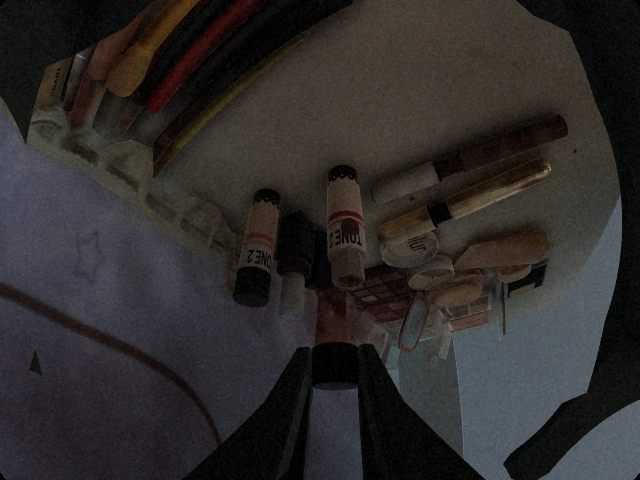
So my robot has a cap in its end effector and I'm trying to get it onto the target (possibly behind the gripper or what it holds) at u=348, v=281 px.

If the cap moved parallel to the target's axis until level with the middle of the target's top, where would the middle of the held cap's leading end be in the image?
(334, 282)
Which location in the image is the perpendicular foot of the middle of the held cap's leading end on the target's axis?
(350, 348)
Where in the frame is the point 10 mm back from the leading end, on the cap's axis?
(335, 372)
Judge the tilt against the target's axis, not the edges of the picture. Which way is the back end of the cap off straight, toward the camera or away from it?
Toward the camera, by 6°.
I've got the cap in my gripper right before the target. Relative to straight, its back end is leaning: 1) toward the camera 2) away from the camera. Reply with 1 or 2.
1
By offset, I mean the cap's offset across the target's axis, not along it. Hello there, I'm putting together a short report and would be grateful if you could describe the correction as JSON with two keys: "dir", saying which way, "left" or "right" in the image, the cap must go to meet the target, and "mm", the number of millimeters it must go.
{"dir": "right", "mm": 6}
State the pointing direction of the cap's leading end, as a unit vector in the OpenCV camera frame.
[0.01, -0.75, 0.66]
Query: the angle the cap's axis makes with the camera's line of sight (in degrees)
72
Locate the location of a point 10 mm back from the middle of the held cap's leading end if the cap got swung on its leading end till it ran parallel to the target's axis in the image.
(335, 372)
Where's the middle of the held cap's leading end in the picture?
(335, 349)
